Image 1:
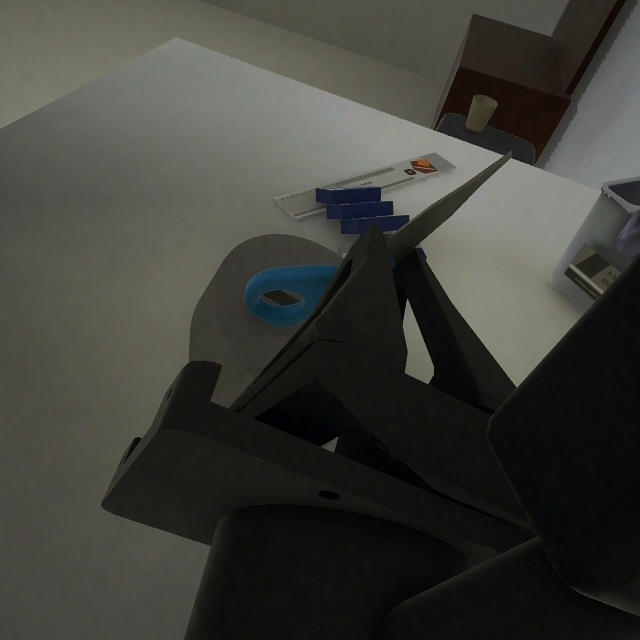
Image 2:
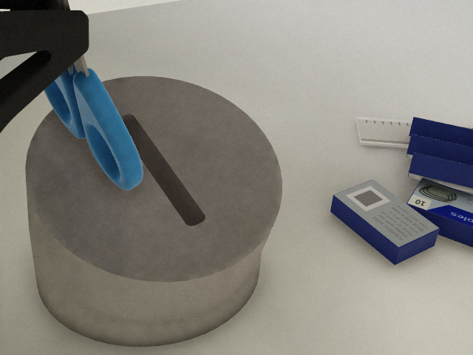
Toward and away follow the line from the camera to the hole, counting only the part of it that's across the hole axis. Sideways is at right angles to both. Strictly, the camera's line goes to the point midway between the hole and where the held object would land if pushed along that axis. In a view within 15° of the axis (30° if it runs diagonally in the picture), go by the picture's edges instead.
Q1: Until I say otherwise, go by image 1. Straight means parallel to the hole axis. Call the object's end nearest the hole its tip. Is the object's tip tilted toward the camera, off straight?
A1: No.
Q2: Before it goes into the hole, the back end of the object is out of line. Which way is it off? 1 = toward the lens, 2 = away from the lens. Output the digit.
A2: 1
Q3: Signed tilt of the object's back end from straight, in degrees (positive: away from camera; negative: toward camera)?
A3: -11°
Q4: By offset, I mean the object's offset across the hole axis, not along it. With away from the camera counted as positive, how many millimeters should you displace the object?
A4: 26.5 mm
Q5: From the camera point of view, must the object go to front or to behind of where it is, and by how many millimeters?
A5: To behind, 26.5 mm
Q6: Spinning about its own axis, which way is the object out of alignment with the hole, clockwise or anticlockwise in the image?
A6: It's out anticlockwise.
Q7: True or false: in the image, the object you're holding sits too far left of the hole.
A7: True
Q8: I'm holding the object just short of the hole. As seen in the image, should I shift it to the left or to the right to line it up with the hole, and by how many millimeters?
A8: To the right, 2.7 mm
